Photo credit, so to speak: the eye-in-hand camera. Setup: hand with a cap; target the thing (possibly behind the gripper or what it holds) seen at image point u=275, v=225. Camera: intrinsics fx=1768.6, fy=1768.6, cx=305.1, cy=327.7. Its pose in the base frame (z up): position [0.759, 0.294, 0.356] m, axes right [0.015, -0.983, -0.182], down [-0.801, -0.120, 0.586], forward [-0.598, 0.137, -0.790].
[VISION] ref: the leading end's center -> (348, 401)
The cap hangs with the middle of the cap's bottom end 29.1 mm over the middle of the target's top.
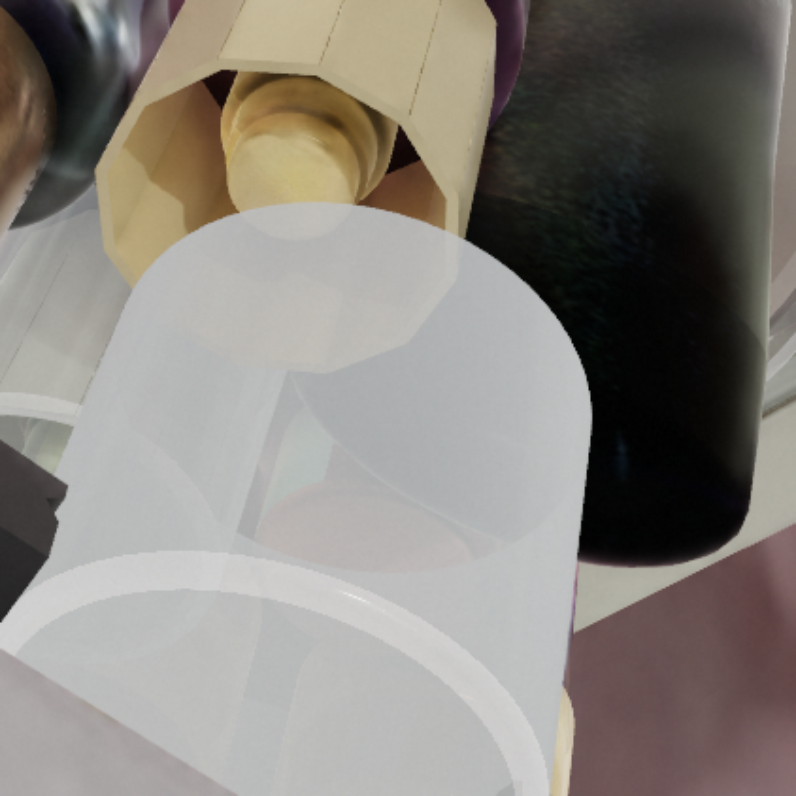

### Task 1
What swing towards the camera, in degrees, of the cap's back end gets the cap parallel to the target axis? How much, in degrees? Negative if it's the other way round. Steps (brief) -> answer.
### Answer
If it were straight, the cap would be seen about 40° from end-on
It's seen about 43° from end-on
Its back end leans 43 - 40 = 3° farther from the camera, so its leading end points closer to the camera
=> 3
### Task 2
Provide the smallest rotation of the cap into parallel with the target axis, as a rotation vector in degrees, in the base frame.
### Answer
[1, 3, 0]
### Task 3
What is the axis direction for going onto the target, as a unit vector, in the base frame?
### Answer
[0.00, 0.00, -1.00]
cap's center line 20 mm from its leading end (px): (308, 542)
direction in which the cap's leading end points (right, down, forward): [0.20, -0.62, 0.76]
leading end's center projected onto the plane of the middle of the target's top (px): (389, 243)
